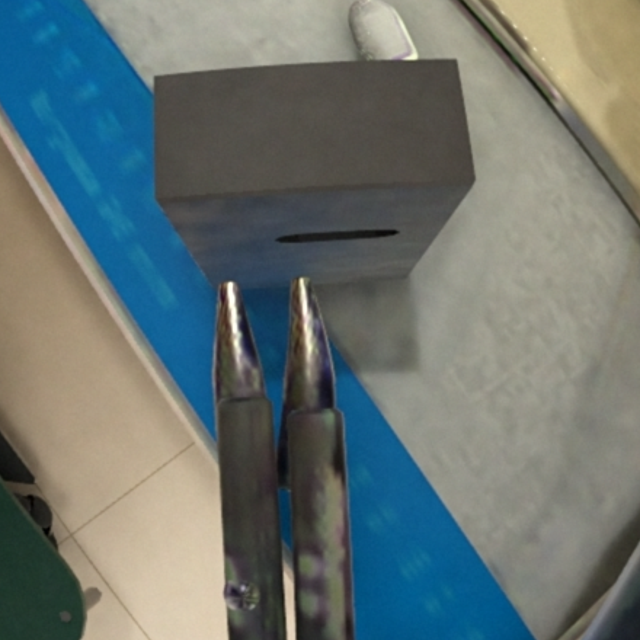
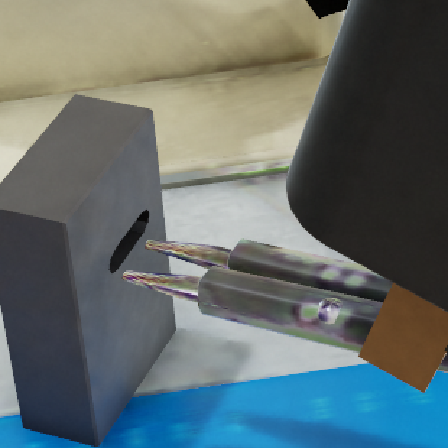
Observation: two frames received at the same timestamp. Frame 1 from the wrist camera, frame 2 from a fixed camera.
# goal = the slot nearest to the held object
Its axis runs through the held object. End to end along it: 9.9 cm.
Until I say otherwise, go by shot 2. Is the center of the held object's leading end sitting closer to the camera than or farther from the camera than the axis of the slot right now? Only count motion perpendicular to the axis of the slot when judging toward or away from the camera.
Closer
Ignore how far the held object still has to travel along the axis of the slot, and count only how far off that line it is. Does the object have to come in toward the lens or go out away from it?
out
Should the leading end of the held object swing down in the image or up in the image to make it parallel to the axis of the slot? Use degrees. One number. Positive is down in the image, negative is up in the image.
0.4
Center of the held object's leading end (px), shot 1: (264, 279)
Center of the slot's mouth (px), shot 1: (337, 236)
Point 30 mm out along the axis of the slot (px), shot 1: (352, 443)
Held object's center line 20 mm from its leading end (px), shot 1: (272, 426)
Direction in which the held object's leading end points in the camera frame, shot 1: [-0.06, -0.99, 0.09]
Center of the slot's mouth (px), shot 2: (129, 241)
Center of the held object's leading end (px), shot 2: (135, 259)
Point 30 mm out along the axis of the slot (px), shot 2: (270, 272)
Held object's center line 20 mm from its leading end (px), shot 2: (231, 281)
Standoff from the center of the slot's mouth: 6.8 mm
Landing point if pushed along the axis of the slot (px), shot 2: (102, 251)
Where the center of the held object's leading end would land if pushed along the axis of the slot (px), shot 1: (262, 230)
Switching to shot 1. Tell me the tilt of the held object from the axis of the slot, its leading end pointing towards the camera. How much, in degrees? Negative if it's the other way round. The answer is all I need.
0.3
